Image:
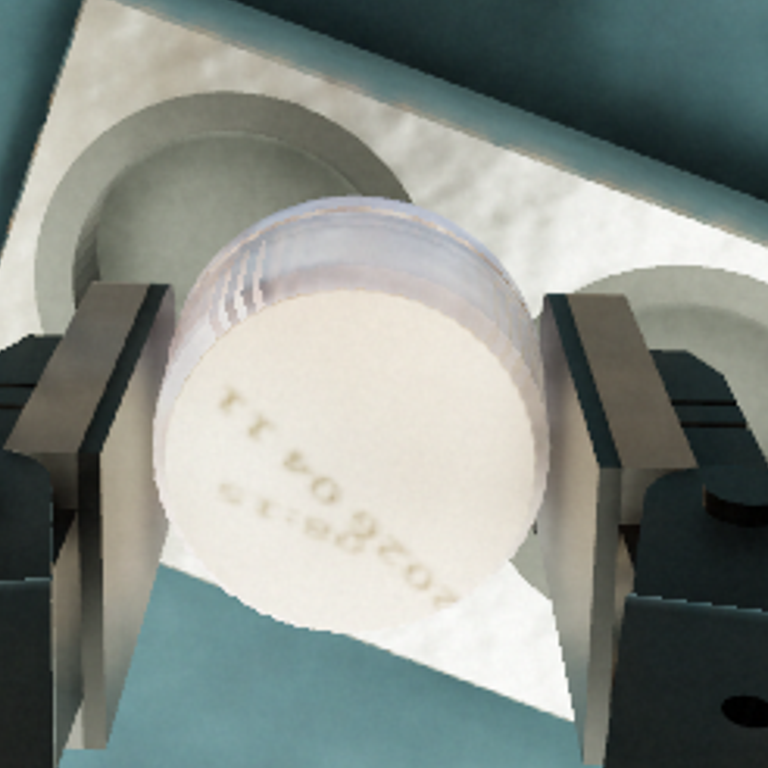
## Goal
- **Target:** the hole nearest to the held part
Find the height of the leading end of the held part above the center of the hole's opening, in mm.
22 mm

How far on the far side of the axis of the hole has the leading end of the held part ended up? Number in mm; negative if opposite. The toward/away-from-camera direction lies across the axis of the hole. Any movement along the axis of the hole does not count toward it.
-6

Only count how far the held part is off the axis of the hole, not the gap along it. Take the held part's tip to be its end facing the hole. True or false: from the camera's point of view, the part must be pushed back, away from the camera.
True

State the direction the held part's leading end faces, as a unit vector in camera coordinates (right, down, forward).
[0.02, -0.22, 0.98]

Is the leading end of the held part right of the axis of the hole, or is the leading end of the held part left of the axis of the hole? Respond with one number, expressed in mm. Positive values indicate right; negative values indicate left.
+14

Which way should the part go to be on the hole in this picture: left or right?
left

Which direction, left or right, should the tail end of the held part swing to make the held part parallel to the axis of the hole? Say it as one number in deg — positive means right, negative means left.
-4

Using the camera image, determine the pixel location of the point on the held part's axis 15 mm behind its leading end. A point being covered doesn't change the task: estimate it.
(352, 445)

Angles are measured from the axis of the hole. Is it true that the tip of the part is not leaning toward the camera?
Yes

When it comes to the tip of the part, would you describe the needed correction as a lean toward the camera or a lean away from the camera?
Toward

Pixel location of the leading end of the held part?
(355, 372)

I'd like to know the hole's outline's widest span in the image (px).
328 px

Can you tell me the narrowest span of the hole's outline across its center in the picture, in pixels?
305 px

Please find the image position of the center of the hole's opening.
(233, 290)

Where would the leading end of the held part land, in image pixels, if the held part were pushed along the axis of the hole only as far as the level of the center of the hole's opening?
(378, 284)

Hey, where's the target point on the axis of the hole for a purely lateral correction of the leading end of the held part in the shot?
(190, 378)

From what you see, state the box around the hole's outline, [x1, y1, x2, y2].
[72, 131, 396, 441]

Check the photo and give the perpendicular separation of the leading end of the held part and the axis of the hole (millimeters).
15 mm
